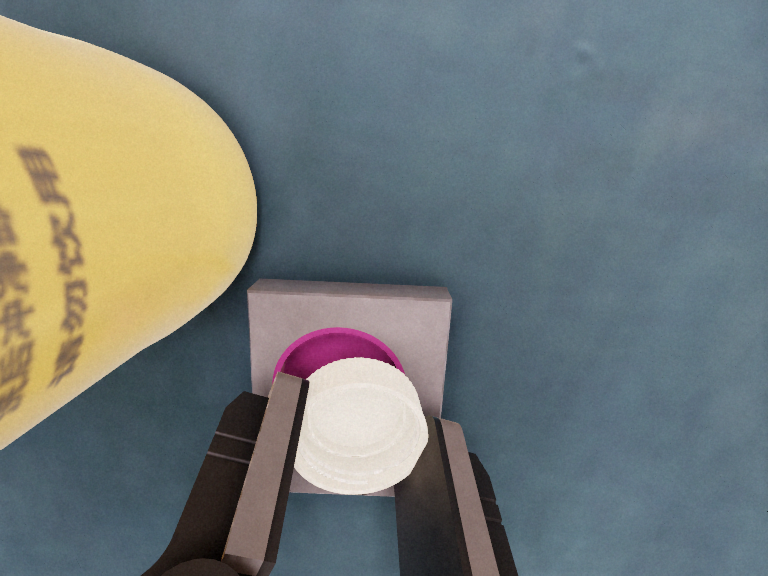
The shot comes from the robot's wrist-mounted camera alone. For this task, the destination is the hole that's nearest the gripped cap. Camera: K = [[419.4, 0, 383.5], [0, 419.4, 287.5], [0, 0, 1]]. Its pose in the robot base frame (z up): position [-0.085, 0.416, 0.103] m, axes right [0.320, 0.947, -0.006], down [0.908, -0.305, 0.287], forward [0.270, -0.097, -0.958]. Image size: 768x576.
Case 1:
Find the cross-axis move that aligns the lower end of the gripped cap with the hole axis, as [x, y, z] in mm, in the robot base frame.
[-2.1, -4.3, 0.0]
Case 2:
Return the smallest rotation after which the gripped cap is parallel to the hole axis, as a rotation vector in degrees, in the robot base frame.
[3, -7, 0]
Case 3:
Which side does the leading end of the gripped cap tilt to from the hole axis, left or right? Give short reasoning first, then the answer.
Leading end at (356, 408)
10 mm back along its center line: (357, 439)
If it were straight, that would be at (353, 435)
The difference has a component of 5.0 px right
At about 4.75 px/mm, that's 5.0 / 4.75 = 1.1 mm
Its tail end leans asin(1.1 / 10) = 6° that way, so its leading end points left
Final answer: left
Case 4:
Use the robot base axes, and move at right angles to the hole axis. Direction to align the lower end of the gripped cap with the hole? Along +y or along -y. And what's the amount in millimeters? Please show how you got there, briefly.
Move right ≈ -4.8 mm, along [0.47, 0.88, 0.00]
Move to the far side ≈ 0.2 mm, along [0.88, -0.47, 0.00]
y: -4.8 × 0.88 + 0.2 × -0.47 = -4.3 mm
Final answer: 4.3 mm -y
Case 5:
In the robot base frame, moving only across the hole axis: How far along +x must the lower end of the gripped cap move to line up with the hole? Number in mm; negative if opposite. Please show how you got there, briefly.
Move right ≈ -4.8 mm, along [0.47, 0.88, 0.00]
Move to the far side ≈ 0.2 mm, along [0.88, -0.47, 0.00]
x: -4.8 × 0.47 + 0.2 × 0.88 = -2.1 mm
Final answer: -2.1
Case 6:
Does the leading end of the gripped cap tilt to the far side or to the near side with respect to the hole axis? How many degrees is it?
5 degrees to the near side
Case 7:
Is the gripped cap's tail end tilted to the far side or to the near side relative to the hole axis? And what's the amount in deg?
5 degrees to the far side
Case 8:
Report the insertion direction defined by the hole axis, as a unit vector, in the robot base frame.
[0.00, 0.00, -1.00]
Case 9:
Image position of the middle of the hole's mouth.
(339, 390)
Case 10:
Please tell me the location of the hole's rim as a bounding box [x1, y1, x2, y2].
[278, 332, 401, 442]
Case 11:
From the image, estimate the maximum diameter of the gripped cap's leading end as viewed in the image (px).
125
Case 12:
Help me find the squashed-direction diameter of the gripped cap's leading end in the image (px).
101
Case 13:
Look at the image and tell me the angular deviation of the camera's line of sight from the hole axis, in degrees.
31
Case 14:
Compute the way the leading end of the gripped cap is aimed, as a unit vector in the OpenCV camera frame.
[-0.08, -0.39, 0.92]
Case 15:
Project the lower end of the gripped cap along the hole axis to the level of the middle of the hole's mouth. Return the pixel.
(358, 392)
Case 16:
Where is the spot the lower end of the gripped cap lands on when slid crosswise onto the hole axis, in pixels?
(336, 406)
